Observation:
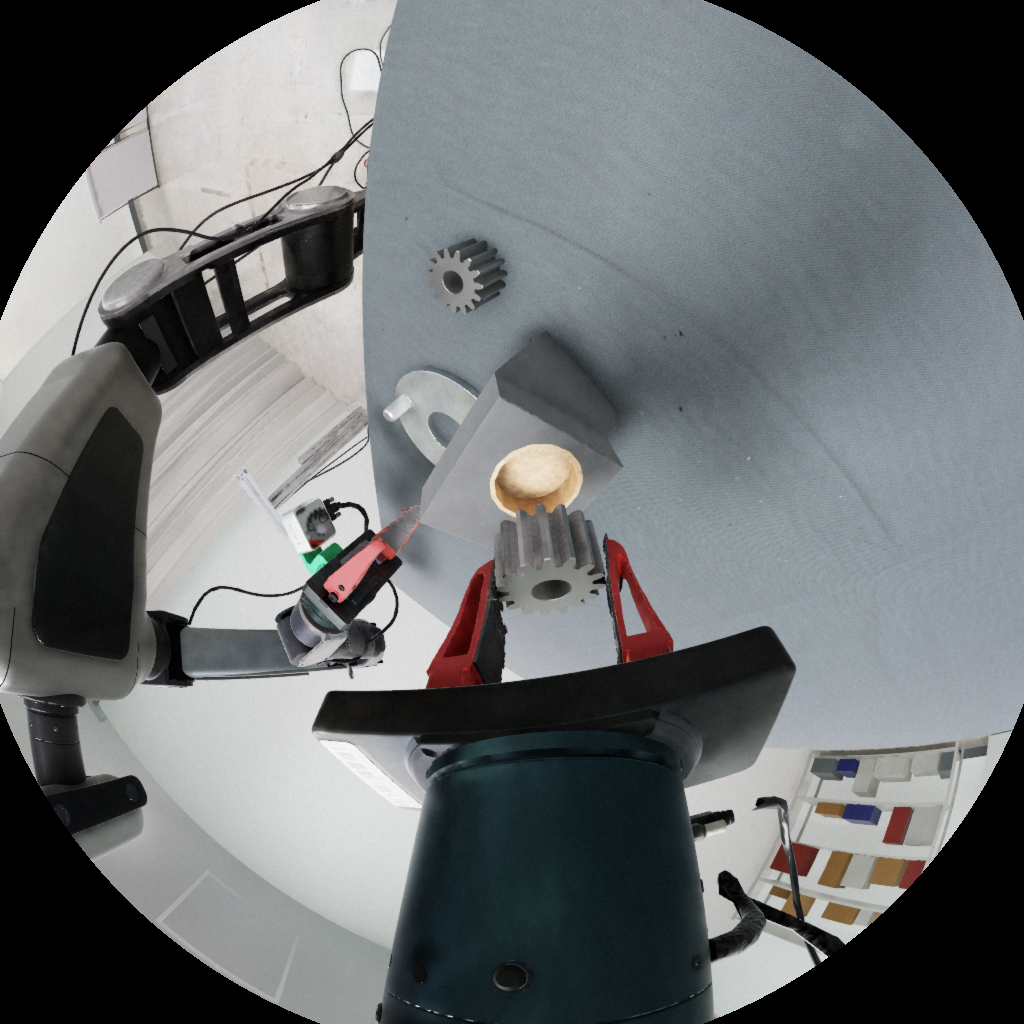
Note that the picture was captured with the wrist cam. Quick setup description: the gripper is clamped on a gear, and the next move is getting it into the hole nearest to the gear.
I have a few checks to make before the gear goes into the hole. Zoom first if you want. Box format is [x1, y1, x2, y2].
[390, 390, 660, 660]
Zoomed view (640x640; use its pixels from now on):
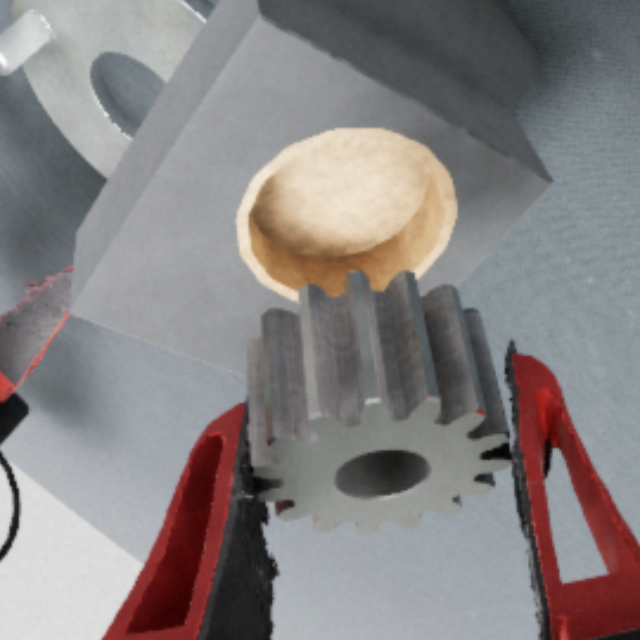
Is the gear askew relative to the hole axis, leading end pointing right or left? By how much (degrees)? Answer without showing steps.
Right, 4.8°
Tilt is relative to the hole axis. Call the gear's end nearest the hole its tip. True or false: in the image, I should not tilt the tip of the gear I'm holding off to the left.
False
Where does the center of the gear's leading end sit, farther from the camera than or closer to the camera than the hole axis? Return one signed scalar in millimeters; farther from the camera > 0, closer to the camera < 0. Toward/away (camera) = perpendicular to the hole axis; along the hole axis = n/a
-7.8
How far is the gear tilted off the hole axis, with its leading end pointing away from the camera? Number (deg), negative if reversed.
-4.9
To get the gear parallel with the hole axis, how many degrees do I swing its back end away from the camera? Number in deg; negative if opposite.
-4.9
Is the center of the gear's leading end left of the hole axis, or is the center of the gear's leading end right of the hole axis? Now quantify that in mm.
Left, 3.0 mm
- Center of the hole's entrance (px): x=348, y=223
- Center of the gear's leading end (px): x=365, y=350
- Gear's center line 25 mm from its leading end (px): x=382, y=472
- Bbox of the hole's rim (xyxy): [247, 138, 445, 298]
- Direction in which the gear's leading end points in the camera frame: [-0.05, -0.74, 0.67]
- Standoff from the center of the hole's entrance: 45.3 mm
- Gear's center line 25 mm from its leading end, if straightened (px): x=393, y=462
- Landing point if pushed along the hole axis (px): x=327, y=199
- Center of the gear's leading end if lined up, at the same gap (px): x=389, y=374
